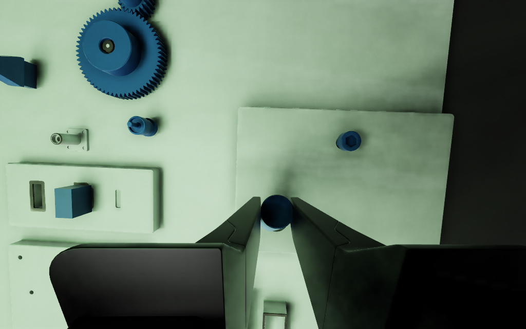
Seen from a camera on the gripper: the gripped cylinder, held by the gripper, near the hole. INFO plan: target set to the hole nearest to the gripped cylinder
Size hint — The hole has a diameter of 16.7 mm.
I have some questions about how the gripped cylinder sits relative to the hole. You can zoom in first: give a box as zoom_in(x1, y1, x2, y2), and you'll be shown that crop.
zoom_in(200, 190, 320, 310)
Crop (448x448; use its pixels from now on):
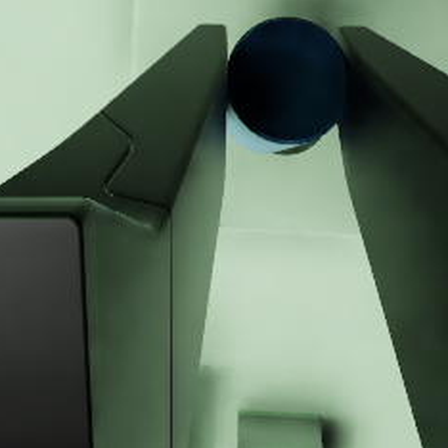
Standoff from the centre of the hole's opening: 5.1 mm
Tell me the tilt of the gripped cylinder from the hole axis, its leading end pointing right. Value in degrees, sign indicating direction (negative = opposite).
-5
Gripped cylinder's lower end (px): (263, 109)
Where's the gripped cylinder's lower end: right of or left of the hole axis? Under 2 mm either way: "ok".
Left
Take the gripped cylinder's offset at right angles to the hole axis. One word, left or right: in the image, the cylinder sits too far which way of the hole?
left
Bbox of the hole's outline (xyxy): [243, 71, 328, 154]
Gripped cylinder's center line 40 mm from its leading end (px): (282, 85)
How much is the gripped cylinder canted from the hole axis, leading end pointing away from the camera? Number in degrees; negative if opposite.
+24
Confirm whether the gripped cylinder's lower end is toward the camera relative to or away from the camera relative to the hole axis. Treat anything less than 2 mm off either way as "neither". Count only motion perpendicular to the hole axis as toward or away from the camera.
Toward
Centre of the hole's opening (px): (286, 113)
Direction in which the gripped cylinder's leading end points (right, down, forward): [-0.03, 0.34, 0.94]
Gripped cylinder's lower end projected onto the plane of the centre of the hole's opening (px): (263, 99)
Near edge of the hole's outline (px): (283, 71)
